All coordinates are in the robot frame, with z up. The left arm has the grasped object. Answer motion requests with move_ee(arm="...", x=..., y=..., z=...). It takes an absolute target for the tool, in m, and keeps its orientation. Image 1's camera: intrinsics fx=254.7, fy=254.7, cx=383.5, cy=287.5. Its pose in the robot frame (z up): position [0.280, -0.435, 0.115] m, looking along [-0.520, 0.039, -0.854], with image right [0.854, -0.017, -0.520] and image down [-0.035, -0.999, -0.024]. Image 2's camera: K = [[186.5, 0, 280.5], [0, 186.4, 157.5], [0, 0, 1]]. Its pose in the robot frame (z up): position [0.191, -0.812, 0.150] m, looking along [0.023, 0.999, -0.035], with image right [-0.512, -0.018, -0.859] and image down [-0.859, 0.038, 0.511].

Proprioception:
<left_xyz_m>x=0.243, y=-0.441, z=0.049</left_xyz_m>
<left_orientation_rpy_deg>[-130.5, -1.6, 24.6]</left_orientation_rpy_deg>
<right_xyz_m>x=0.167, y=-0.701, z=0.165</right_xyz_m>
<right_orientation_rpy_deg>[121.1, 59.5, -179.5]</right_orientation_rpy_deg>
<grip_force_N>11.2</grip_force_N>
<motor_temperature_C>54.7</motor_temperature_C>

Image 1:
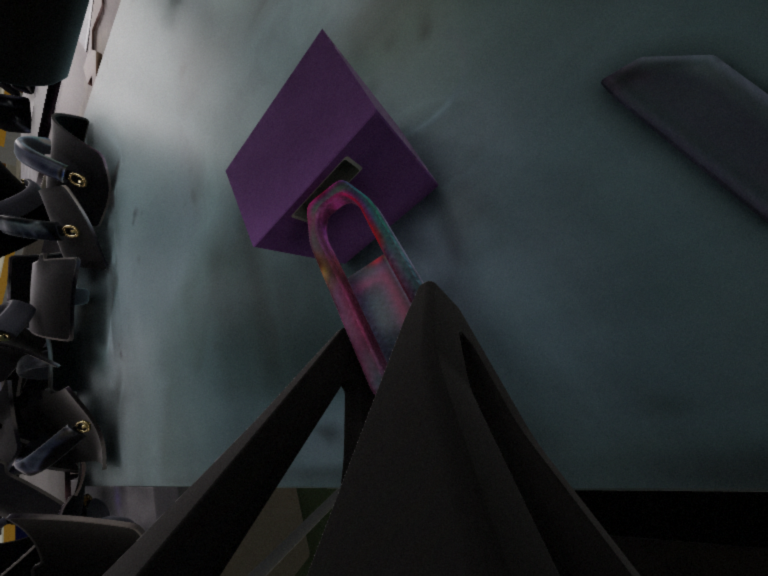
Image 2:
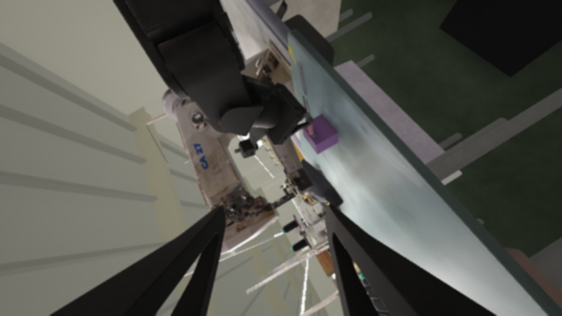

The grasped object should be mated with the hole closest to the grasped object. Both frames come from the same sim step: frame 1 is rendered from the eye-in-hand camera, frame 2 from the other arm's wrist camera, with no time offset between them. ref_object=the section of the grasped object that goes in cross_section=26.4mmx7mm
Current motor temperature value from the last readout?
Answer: 54.7 C

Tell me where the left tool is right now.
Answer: x=0.243, y=-0.441, z=0.049

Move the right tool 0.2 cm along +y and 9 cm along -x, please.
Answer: move_ee(arm="right", x=0.077, y=-0.699, z=0.165)

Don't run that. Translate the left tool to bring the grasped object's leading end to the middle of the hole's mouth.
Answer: move_ee(arm="left", x=0.242, y=-0.440, z=0.049)
